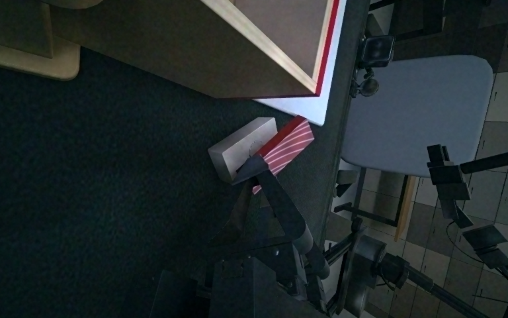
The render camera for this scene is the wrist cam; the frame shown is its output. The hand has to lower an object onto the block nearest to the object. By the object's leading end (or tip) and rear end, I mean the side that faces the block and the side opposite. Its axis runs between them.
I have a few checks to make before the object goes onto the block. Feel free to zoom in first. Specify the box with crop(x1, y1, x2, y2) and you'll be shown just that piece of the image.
crop(200, 60, 350, 210)
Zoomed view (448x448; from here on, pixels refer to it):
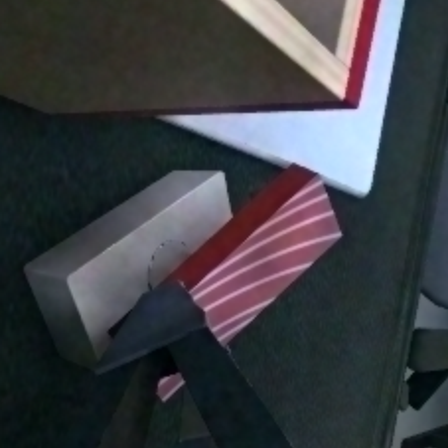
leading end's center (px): (220, 272)
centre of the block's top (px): (169, 269)
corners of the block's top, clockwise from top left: (64, 272), (225, 169), (246, 266), (107, 382)
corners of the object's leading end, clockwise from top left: (106, 331), (294, 160), (317, 222), (147, 382)
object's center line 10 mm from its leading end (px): (242, 284)
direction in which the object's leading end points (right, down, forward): [-0.52, -0.38, 0.76]
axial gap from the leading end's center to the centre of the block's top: 17.7 mm
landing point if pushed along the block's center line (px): (177, 265)
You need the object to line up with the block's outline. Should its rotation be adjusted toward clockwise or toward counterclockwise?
It should be adjusted toward clockwise.
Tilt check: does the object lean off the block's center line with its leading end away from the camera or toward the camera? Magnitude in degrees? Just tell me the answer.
9.4 deg away
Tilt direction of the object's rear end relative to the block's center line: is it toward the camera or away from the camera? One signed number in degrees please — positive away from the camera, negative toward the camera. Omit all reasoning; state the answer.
-9.4
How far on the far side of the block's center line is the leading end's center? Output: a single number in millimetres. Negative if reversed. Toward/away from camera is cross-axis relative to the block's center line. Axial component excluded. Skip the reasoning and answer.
3.1
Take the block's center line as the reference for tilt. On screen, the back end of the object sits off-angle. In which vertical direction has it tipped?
Down
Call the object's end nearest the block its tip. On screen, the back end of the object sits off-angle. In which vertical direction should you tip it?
Up
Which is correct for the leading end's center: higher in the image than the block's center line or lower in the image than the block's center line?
higher
